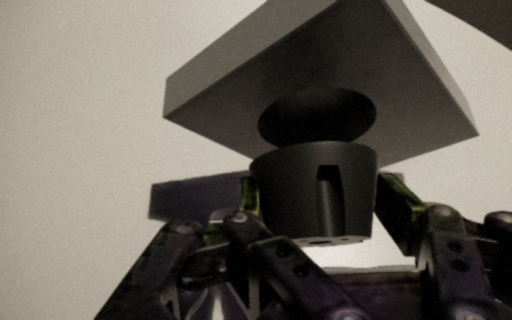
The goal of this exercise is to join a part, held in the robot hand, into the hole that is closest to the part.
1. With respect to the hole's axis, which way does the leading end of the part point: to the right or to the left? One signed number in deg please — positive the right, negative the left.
1
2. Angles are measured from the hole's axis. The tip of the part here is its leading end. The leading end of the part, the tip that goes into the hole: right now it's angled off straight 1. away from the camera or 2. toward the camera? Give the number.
2
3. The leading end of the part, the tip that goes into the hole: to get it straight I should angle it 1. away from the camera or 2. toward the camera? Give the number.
1
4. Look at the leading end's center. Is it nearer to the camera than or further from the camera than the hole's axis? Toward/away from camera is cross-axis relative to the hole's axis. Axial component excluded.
Nearer
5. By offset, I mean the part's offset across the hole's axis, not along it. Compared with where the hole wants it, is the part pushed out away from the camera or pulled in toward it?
Pulled in
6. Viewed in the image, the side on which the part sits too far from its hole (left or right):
Left
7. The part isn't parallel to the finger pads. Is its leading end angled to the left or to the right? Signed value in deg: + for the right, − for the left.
-1
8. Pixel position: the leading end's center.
(311, 165)
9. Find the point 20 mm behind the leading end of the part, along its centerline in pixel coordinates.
(316, 204)
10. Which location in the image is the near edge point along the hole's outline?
(312, 88)
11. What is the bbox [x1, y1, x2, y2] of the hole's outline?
[257, 87, 376, 151]
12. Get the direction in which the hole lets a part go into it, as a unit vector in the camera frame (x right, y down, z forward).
[-0.03, -0.89, 0.45]
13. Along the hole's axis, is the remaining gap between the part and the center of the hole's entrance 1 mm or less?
No
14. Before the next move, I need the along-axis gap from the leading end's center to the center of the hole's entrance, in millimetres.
28.7
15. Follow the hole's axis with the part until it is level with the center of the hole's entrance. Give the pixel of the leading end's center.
(306, 116)
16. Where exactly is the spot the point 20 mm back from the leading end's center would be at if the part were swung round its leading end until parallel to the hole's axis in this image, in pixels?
(316, 203)
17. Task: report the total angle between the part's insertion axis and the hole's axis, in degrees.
7
